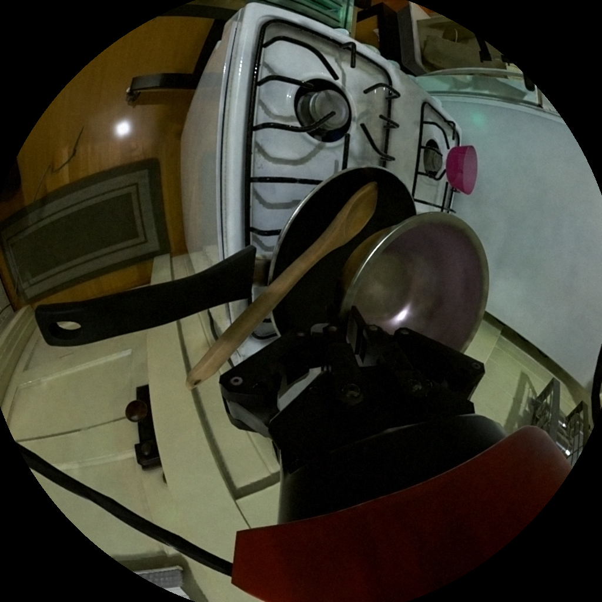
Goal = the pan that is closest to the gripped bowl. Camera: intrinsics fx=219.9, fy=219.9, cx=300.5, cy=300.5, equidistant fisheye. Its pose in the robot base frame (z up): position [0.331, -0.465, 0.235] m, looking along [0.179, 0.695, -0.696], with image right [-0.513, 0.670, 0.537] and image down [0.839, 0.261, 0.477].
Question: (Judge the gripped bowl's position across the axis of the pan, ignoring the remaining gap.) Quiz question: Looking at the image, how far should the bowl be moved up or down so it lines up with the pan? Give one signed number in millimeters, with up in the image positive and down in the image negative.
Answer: +5 mm
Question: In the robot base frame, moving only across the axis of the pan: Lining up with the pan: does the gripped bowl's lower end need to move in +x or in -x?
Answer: -x
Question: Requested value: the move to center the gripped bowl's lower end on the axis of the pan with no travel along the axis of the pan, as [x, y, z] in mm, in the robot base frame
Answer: [-4.7, 0.0, 0.0]
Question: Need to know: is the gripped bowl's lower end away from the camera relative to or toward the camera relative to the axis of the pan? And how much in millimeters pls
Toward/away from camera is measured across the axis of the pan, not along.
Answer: Can't tell exactly from this view: probably between 9 mm toward and 1 mm away. I'd look again from closer, or from another side.
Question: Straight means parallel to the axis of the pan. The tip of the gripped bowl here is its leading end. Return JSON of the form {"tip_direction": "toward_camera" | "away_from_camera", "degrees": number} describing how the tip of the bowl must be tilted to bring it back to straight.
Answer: {"tip_direction": "toward_camera", "degrees": 25}
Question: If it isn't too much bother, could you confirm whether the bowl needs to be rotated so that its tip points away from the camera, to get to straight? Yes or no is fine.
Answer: No
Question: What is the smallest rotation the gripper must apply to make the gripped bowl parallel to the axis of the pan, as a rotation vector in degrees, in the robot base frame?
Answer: [-25, -2, 0]
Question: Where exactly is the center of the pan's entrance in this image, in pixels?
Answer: [363, 272]
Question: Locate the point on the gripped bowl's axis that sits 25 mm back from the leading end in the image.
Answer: [393, 294]
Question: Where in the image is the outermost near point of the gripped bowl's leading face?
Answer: [353, 271]
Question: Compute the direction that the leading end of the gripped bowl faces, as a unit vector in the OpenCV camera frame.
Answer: [-0.18, -0.35, 0.92]
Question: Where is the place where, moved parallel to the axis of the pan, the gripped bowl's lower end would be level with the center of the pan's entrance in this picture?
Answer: [362, 275]
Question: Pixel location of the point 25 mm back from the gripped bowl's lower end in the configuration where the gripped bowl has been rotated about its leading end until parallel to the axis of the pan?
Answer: [398, 297]
